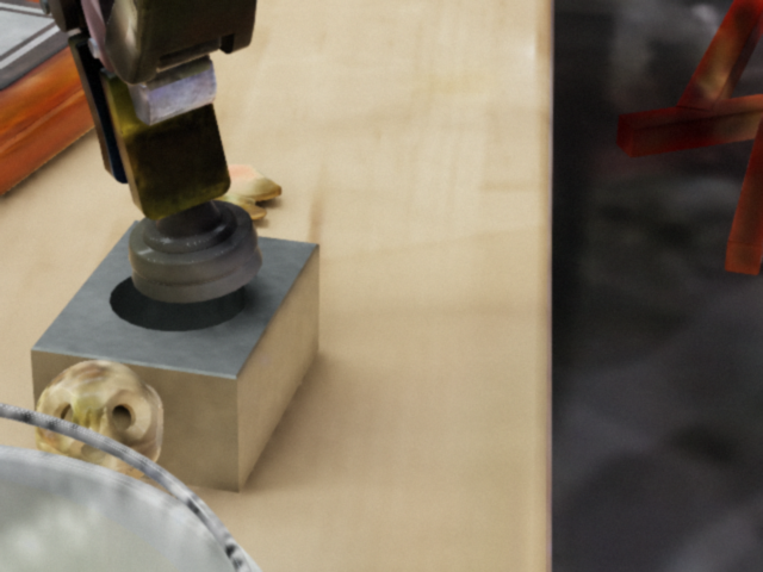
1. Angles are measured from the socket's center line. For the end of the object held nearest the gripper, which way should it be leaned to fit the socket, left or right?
right

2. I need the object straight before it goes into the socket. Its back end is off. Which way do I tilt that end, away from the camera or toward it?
Away from the camera.

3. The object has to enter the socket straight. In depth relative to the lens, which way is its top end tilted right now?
Toward the lens

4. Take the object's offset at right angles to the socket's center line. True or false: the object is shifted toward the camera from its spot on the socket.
False

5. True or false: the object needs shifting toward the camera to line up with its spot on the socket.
True

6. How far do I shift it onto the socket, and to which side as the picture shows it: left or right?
4.5 mm to the left

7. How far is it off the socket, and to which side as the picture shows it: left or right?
4.5 mm to the right
